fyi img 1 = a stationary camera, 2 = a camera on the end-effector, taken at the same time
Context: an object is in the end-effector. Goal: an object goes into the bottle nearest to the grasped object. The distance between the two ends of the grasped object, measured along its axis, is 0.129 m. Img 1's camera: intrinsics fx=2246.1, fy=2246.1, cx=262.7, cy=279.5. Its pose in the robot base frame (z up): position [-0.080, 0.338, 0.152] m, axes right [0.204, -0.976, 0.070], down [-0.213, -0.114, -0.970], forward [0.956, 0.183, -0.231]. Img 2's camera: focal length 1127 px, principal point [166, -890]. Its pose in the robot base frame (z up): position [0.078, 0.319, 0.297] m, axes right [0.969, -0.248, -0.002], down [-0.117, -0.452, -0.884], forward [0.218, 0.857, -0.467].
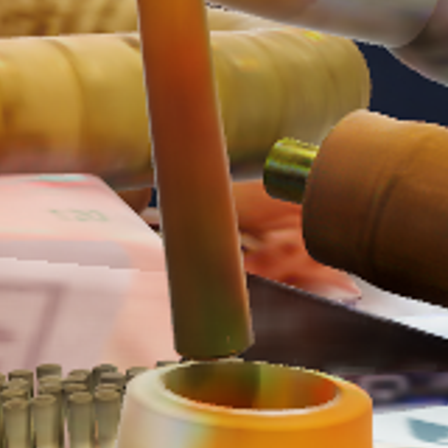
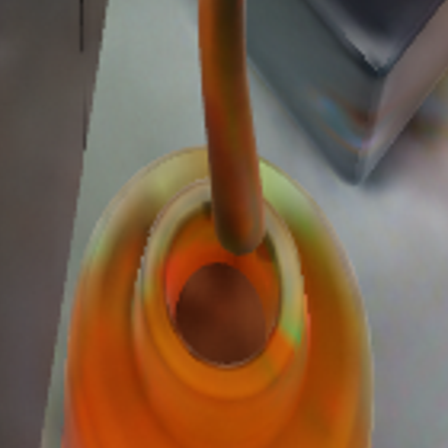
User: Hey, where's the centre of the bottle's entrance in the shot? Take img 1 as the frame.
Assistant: [250, 385]
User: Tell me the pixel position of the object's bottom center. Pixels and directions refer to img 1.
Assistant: [214, 355]
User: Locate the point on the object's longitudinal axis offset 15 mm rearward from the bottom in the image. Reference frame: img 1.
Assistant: [204, 182]
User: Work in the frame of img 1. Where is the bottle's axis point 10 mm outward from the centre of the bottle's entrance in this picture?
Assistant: [258, 270]
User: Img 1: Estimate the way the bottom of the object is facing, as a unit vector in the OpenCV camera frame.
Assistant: [0.05, 0.99, 0.16]
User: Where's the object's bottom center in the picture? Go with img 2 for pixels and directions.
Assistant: [239, 226]
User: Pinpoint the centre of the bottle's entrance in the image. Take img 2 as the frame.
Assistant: [222, 280]
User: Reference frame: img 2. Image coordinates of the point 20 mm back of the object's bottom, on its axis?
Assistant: [243, 128]
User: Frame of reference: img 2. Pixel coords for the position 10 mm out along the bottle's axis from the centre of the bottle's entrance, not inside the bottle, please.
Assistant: [224, 248]
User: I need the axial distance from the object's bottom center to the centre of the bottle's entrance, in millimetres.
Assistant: 1 mm
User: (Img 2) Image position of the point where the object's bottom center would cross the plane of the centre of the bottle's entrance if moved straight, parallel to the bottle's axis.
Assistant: [239, 229]
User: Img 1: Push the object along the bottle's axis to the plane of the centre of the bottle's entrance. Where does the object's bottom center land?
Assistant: [213, 369]
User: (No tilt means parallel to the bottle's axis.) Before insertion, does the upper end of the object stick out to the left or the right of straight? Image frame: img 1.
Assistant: left
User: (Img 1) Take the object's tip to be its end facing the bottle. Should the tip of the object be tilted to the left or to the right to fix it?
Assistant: The tip should be tilted to the left.
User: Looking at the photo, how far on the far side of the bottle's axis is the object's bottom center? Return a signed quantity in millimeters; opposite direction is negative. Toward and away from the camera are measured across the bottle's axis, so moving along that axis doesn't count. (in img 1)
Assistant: +4
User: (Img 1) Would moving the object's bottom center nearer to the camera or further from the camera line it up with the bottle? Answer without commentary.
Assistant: Nearer
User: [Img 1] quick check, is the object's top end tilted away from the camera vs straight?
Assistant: yes
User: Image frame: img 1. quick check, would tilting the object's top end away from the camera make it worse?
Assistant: yes
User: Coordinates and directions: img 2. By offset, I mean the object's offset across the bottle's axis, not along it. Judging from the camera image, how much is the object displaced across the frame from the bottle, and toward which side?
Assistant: 2 mm toward the right
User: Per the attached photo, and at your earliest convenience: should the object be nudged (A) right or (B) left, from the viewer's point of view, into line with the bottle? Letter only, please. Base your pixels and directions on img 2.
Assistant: B
